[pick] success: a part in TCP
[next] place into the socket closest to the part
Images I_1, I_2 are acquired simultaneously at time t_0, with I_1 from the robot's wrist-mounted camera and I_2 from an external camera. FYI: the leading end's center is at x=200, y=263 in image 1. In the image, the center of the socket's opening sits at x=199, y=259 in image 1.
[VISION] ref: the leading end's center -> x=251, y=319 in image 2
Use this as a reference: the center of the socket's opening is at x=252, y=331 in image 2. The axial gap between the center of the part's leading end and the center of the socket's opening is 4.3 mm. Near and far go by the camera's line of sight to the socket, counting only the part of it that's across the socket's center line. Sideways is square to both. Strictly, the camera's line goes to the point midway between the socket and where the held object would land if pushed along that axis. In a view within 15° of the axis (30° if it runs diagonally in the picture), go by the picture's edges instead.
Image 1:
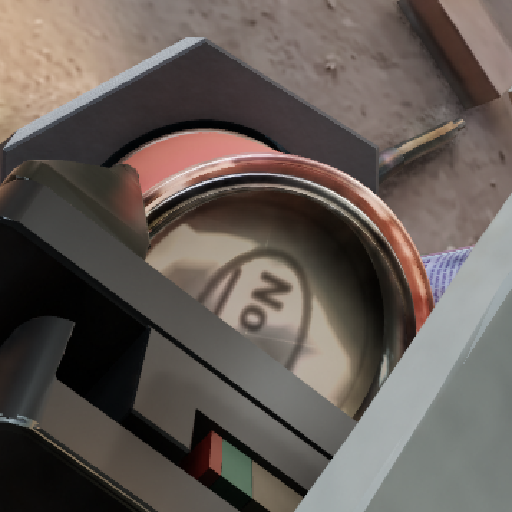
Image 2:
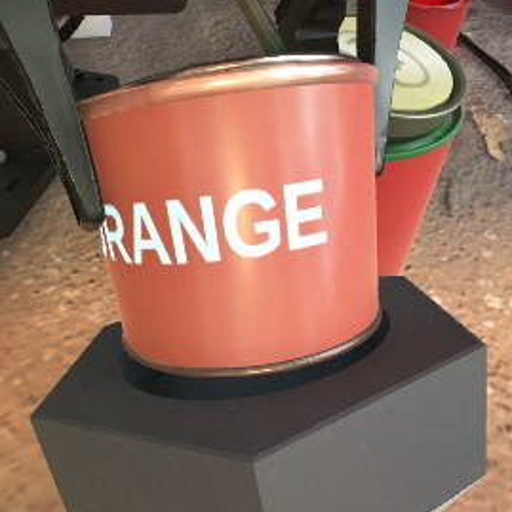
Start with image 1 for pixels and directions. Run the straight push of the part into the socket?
Not yet. Swing the part's tail end 3° further from the camera, pivoting on its leading end. Then slide it straight in.
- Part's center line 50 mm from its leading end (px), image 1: x=236, y=328
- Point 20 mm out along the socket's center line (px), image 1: x=211, y=284
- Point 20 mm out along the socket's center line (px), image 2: x=240, y=271
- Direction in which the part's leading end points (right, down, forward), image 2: [0.11, 0.92, 0.38]
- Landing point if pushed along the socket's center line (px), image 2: x=253, y=331
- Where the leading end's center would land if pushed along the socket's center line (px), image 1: x=198, y=258
